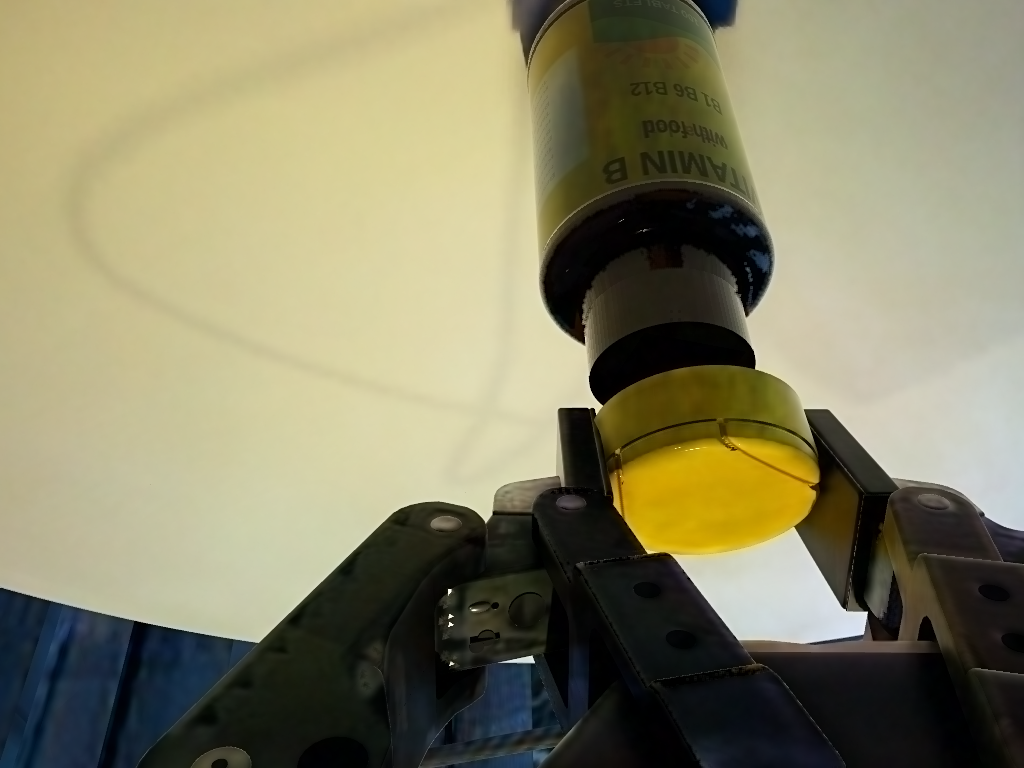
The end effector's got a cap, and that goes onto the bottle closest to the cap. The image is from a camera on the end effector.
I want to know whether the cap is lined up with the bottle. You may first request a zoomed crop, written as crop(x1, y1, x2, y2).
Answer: crop(500, 250, 830, 580)
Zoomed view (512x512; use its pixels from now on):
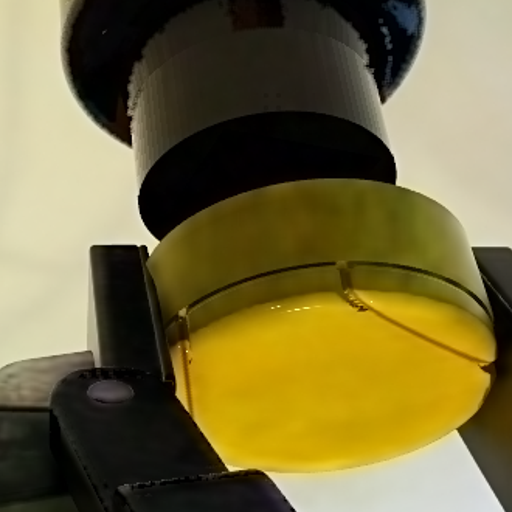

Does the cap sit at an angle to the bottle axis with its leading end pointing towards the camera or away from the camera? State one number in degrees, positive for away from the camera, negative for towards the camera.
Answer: 0

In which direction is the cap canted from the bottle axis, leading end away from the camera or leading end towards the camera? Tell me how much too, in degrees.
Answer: 0°

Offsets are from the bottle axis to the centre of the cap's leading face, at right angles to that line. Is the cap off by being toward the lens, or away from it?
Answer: Away from the lens, 2.1 mm.

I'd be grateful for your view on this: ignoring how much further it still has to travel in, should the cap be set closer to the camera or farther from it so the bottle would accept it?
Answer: closer
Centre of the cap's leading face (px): (302, 278)
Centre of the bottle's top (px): (266, 194)
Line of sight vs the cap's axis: 57°
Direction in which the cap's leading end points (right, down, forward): [-0.01, -0.80, 0.60]
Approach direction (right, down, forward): [-0.02, -0.81, 0.59]
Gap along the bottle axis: 11.8 mm
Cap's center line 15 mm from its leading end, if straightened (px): (322, 387)
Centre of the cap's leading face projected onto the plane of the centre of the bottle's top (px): (288, 200)
